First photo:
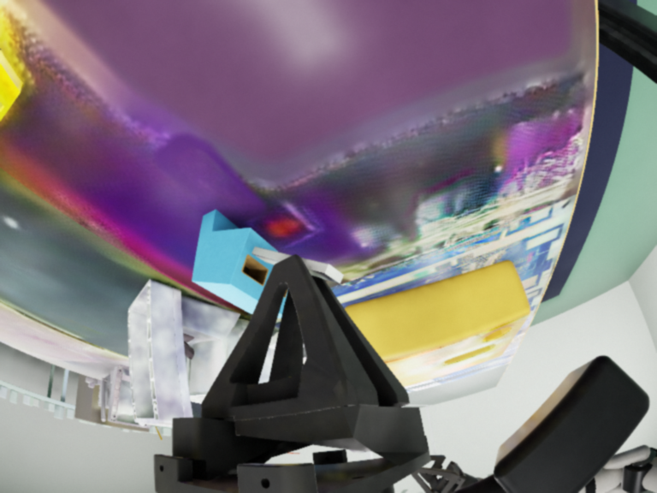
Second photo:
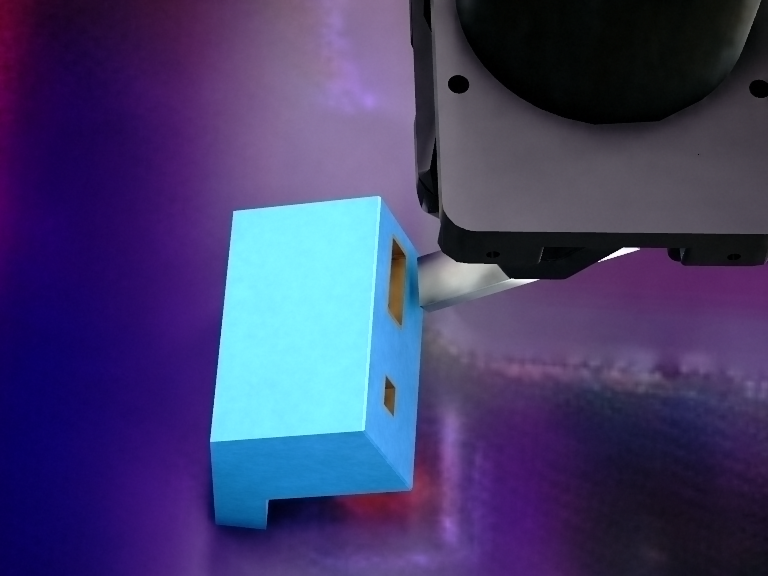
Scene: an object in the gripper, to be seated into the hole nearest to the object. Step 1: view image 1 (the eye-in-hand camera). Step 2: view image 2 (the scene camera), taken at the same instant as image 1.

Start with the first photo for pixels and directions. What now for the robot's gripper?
Tilt the object's tail end 10.2° toward the top of the picture and 10.4° to the far side, pivoting on its leading end. Turn it 3.6° clockwise, as seen from its tail end. Shift the object 9.1 mm toward the bottom of the picture. Then push it straight in.

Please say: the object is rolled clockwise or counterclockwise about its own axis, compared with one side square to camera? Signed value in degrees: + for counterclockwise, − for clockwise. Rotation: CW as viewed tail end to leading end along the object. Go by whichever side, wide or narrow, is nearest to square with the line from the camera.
-13.3
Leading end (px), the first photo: [261, 254]
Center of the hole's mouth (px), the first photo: [255, 270]
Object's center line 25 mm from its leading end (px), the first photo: [290, 262]
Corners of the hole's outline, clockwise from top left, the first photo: [248, 255], [267, 269], [262, 285], [242, 271]
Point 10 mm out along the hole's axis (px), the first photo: [268, 271]
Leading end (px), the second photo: [423, 284]
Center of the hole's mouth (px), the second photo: [397, 281]
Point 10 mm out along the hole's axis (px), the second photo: [438, 278]
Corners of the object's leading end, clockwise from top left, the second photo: [416, 256], [426, 263], [429, 313], [419, 306]
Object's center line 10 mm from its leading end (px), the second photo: [460, 273]
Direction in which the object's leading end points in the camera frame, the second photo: [-0.85, 0.26, 0.46]
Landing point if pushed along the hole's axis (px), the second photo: [409, 286]
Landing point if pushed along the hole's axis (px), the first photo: [256, 254]
